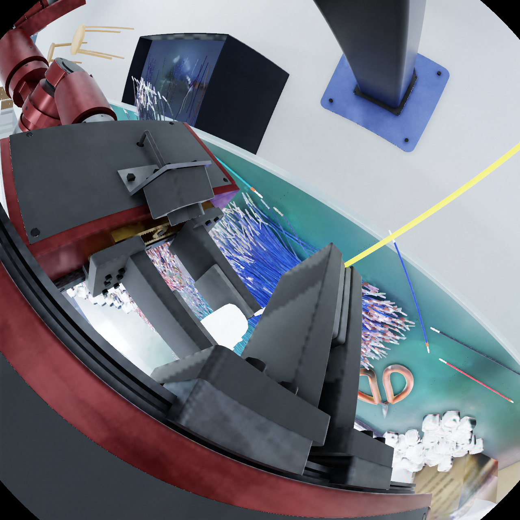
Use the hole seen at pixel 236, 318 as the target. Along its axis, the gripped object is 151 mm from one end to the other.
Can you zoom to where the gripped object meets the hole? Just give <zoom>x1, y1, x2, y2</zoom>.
<zoom>190, 270, 290, 370</zoom>
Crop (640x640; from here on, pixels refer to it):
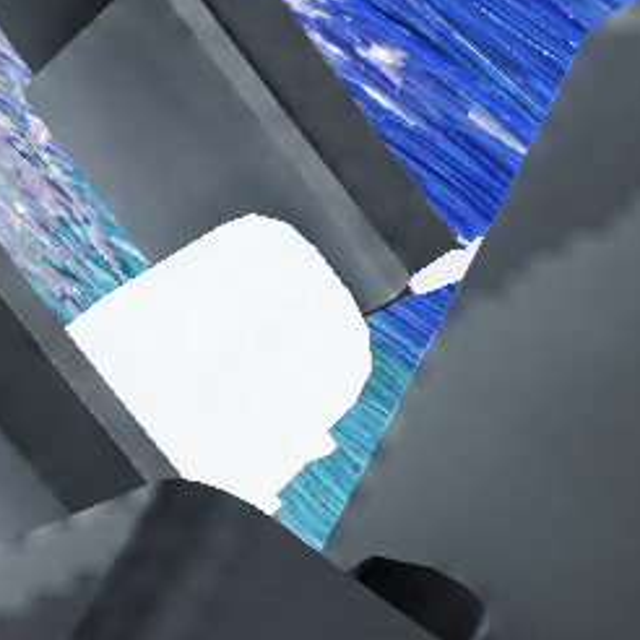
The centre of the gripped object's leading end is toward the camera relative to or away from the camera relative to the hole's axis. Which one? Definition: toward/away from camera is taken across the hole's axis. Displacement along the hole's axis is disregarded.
Away
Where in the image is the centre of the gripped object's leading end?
(417, 285)
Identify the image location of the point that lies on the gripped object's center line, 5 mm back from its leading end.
(455, 265)
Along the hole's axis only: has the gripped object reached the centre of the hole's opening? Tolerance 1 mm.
No
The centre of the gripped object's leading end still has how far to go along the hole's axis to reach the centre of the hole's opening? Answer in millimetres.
12.7 mm
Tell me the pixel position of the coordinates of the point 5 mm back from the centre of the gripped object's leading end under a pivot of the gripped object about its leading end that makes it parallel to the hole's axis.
(456, 265)
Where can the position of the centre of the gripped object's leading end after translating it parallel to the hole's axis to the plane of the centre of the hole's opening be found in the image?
(326, 329)
